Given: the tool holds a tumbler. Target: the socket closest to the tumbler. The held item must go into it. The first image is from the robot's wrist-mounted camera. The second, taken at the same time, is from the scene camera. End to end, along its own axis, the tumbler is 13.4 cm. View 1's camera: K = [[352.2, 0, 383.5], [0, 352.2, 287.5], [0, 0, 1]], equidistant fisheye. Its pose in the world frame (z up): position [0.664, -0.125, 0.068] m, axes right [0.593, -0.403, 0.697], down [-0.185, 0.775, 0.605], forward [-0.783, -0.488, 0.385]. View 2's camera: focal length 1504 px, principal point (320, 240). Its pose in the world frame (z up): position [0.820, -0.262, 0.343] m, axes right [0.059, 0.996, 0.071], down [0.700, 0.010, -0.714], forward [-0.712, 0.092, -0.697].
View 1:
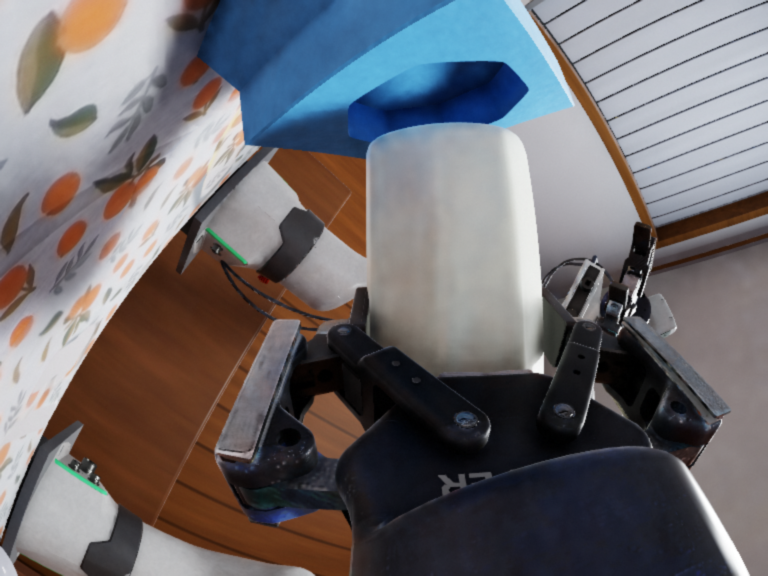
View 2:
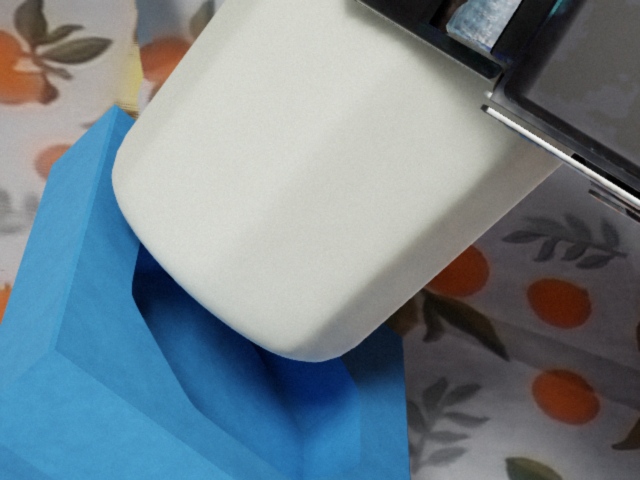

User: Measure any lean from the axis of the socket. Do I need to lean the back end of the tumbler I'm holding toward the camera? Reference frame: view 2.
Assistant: Yes.

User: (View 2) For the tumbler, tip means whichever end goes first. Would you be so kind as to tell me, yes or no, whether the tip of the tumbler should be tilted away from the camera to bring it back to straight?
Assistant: Yes

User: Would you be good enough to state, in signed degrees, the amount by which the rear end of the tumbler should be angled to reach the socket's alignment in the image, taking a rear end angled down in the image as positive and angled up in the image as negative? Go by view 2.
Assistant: +6°

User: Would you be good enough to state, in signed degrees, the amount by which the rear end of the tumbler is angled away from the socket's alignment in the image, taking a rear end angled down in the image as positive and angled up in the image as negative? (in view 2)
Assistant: -6°
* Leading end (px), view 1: (442, 140)
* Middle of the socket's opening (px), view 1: (437, 110)
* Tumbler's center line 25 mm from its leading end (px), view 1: (447, 196)
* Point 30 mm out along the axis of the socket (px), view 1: (456, 182)
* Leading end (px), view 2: (218, 264)
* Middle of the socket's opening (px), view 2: (252, 345)
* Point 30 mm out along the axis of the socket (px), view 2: (346, 267)
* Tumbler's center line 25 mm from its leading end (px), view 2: (291, 184)
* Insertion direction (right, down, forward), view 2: [-0.70, 0.59, 0.40]
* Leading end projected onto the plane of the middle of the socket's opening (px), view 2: (201, 279)
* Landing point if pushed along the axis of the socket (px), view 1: (439, 127)
